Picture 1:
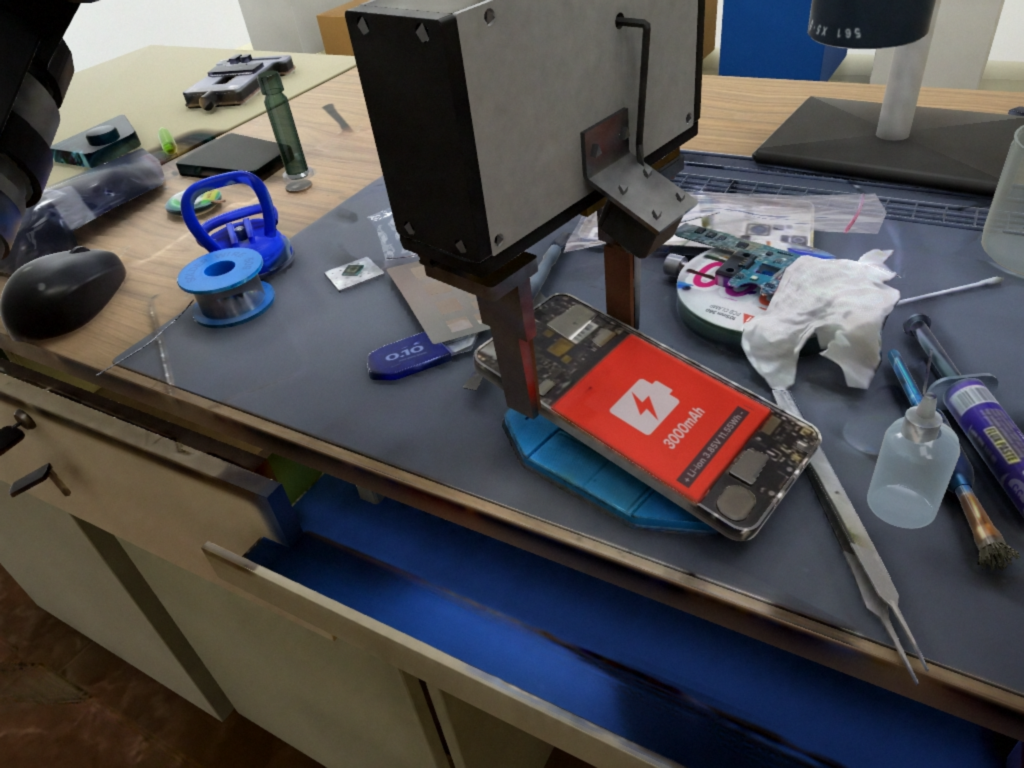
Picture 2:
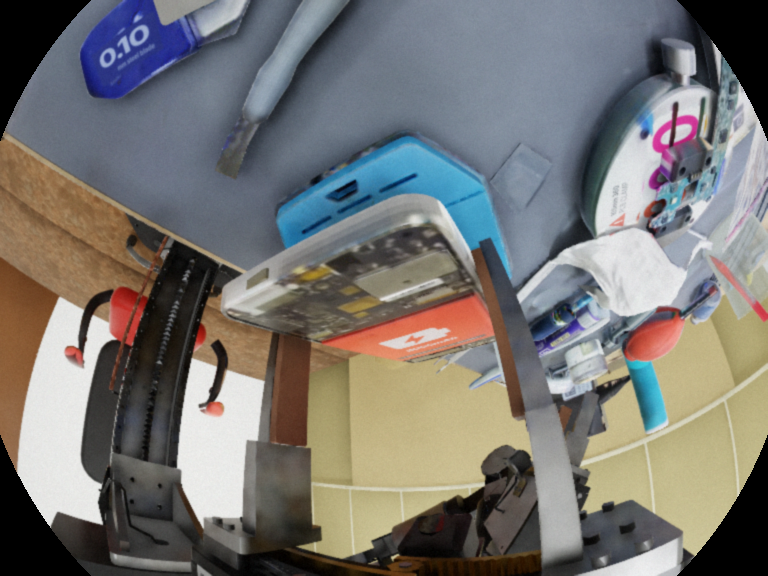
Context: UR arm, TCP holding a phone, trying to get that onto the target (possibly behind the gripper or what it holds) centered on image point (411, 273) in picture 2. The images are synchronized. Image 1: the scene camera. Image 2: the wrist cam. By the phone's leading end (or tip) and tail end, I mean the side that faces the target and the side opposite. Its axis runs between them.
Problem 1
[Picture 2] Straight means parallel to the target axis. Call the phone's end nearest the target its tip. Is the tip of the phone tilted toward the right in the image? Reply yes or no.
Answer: no
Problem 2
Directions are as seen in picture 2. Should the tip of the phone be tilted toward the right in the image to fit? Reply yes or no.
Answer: yes
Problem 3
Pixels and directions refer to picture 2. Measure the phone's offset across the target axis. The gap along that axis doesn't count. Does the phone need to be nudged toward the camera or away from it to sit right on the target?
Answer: Toward it
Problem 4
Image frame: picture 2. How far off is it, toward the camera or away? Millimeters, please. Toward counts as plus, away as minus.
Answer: -4 mm
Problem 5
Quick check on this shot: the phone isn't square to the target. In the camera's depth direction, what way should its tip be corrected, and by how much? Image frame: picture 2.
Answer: Away from the camera, 10°
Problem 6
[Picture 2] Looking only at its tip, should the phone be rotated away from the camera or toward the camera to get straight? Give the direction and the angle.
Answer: Away from the camera, 10°
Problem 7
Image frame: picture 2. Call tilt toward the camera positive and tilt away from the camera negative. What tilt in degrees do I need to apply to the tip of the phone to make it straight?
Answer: -10°
